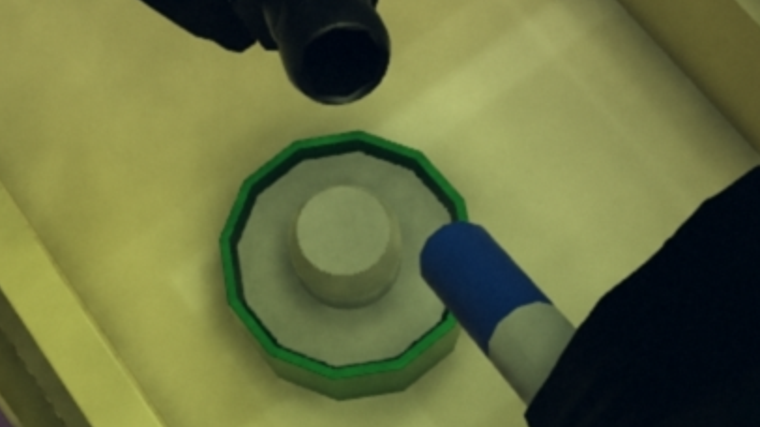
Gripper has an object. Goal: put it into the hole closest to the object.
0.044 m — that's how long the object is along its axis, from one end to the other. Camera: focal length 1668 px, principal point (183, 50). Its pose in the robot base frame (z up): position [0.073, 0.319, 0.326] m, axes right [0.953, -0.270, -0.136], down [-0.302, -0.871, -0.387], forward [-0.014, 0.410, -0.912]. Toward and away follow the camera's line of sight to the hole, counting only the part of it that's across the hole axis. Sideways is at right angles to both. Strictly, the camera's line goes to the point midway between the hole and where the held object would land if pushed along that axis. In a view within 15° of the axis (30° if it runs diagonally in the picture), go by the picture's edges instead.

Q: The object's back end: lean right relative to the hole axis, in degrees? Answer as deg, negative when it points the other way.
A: 11
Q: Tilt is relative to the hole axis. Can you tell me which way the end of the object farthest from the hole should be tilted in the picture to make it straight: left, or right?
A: Left
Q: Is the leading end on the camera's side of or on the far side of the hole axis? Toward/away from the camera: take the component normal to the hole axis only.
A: Far side
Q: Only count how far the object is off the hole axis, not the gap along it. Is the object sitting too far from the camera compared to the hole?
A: Yes
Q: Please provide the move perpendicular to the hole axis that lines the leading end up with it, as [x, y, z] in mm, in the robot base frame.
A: [-3.4, 2.0, 3.2]
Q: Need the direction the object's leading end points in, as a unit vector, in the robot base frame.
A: [-0.19, 0.80, -0.56]
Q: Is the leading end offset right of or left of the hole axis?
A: Right
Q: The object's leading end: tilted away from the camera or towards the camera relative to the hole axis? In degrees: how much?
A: 1° away
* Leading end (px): (451, 251)
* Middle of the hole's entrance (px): (341, 65)
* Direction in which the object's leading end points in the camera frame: [-0.32, -0.43, 0.85]
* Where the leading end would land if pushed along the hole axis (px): (372, 80)
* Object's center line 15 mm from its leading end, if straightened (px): (493, 342)
